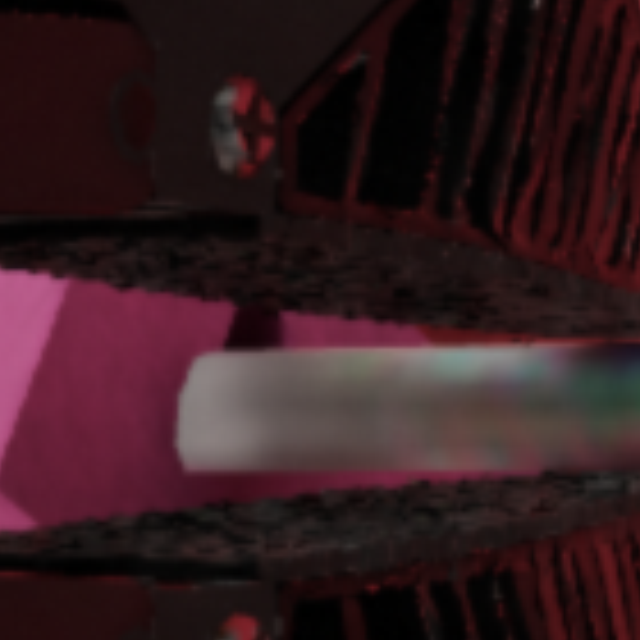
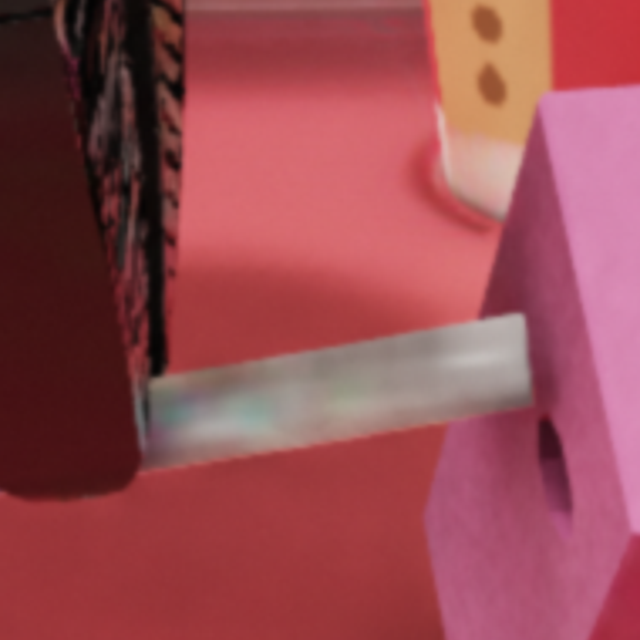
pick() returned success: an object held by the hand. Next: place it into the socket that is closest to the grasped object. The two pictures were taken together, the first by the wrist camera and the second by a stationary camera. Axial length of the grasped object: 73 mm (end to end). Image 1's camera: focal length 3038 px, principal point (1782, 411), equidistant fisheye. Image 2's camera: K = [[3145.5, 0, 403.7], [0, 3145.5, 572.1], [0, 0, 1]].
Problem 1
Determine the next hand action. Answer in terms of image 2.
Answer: Tilt the object's back end 3 degrees up in the image and 18 degrees toward the camera, pivoting on its leading end. Move the object 9.7 mm down in the image and 1.2 mm away from the camera. Then push it straight in.
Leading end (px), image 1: (198, 411)
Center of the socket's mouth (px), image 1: (262, 374)
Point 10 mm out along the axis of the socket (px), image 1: (354, 338)
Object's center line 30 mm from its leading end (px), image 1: (555, 411)
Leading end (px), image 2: (529, 359)
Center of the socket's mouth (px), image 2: (554, 477)
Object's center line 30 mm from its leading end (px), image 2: (168, 416)
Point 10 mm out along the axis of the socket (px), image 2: (434, 488)
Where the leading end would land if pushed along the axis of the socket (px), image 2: (547, 357)
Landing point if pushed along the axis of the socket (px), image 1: (184, 416)
